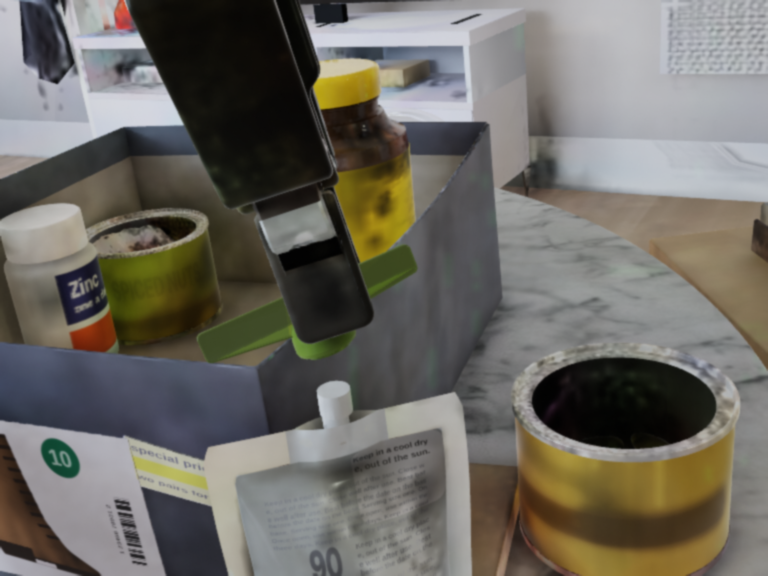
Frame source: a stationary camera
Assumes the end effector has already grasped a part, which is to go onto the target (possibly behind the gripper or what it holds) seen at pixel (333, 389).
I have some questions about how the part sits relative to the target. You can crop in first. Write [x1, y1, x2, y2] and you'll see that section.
[290, 320, 390, 420]
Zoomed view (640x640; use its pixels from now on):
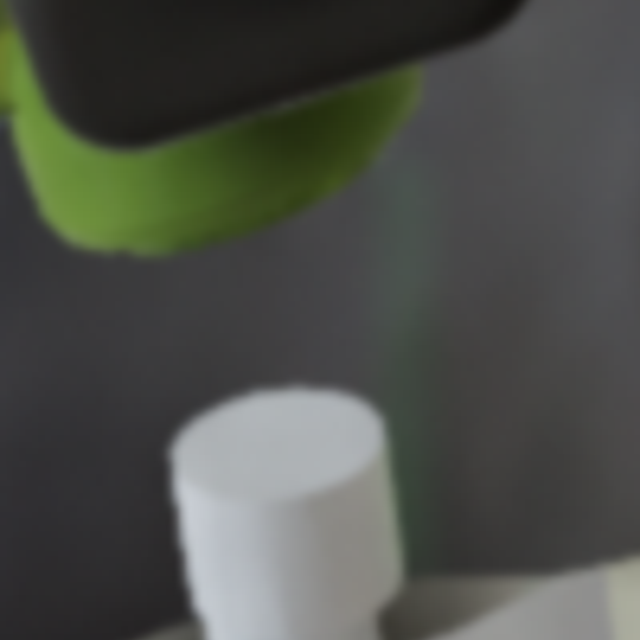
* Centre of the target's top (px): x=277, y=443
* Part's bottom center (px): x=254, y=188
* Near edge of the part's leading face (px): x=254, y=248
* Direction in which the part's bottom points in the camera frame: [0.35, 0.91, 0.24]
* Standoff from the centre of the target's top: 13.0 mm
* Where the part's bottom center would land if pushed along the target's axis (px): x=289, y=441

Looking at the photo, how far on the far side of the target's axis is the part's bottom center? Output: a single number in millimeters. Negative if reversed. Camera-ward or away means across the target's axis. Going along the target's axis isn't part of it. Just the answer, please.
0.1

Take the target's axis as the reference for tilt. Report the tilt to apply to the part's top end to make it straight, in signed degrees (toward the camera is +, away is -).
+10°

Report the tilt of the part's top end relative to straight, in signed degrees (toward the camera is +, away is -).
-10°

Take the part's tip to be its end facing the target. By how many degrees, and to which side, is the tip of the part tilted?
14° to the right
